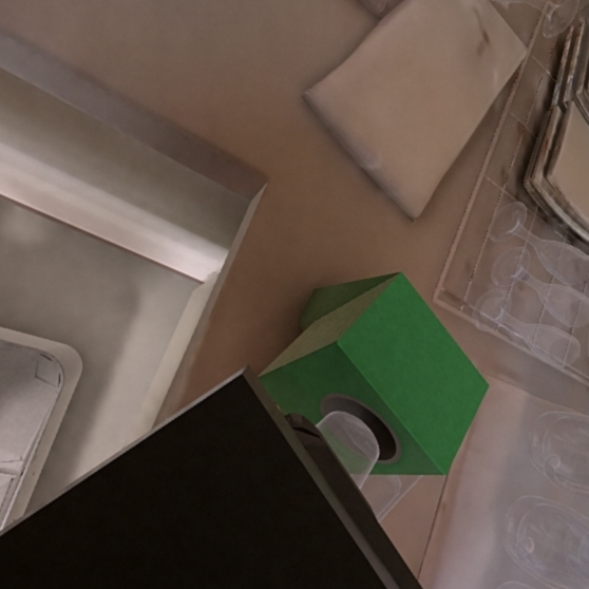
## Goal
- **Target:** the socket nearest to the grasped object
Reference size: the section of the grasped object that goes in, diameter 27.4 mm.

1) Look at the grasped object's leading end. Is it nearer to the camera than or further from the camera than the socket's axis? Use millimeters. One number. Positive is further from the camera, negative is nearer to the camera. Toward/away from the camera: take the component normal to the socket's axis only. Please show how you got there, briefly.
Leading end at (351, 436), socket at (358, 429)
Gap along the axis ≈ 2.2 mm
Pushed straight in, it lands at (354, 432)
Its miss has a component of 4.7 px further from the camera
Scale that way ≈ 1.25 px/mm
Offset = 4.7 / 1.25 = 3.8 mm
Final answer: 3.8
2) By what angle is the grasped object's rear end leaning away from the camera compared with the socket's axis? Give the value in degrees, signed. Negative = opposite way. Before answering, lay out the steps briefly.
Leading end at (351, 436)
10 mm back along its center line: (337, 454)
If it were straight, that would be at (337, 457)
The difference has a component of 1.9 px nearer to the camera
At about 1.14 px/mm, that's 1.9 / 1.14 = 1.7 mm
Its rear end leans asin(1.7 / 10) = 10° that way, so its leading end points further from the camera
Final answer: -10
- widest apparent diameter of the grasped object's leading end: 66 px
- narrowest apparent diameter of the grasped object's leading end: 39 px
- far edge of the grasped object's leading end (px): (340, 451)
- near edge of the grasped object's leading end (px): (363, 420)
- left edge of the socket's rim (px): (325, 403)
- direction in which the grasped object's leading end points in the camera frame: [0.56, -0.40, 0.72]
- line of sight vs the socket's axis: 62°
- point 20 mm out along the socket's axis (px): (328, 471)
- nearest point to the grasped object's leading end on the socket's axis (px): (355, 433)
